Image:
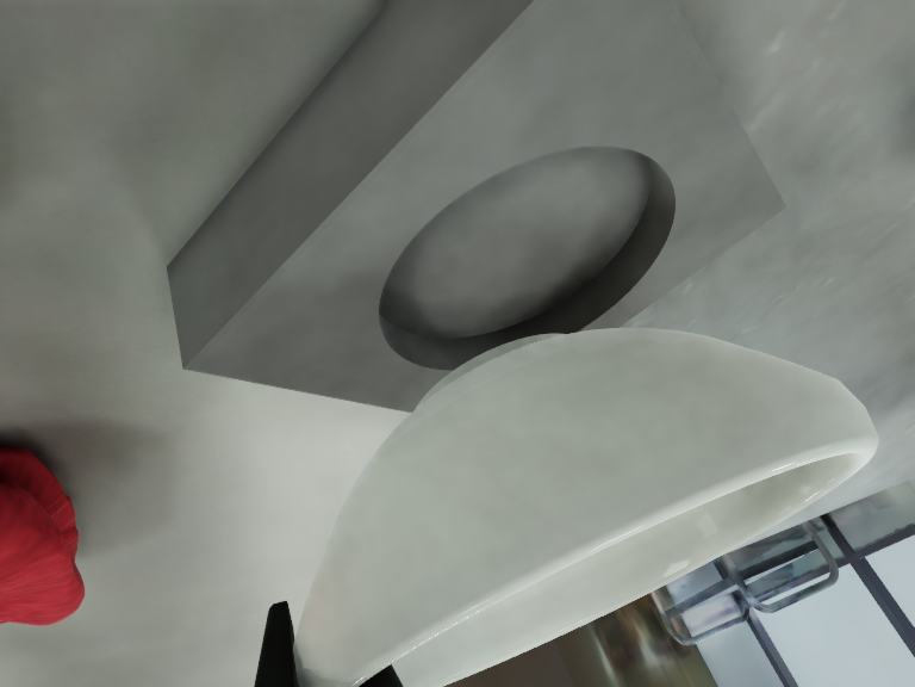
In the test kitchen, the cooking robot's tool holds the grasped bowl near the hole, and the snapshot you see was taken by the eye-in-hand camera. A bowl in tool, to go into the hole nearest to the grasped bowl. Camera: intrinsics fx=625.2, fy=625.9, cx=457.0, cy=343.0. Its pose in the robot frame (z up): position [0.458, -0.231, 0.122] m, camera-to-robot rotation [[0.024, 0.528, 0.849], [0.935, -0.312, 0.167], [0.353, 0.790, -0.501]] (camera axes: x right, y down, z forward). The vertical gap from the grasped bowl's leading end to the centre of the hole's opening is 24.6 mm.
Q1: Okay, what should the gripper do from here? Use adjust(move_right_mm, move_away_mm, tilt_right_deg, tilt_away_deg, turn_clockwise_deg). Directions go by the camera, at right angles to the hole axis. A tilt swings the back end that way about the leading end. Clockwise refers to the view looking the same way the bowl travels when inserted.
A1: adjust(20.1, -2.9, -1, 0, 0)
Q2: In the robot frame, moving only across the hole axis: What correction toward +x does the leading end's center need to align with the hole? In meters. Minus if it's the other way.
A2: -0.0087
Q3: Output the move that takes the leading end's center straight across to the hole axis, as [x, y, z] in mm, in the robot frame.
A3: [-8.7, 18.4, 0.0]
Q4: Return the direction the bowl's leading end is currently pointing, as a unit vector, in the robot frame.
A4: [0.00, -0.03, -1.00]
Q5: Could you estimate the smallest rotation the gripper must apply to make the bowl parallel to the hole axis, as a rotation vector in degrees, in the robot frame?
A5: [1, 0, 0]
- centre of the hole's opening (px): [530, 278]
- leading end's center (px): [501, 394]
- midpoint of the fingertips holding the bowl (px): [312, 609]
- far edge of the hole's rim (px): [556, 343]
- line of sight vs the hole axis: 58°
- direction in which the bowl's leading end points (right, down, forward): [-0.38, -0.78, 0.50]
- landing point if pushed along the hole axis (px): [466, 318]
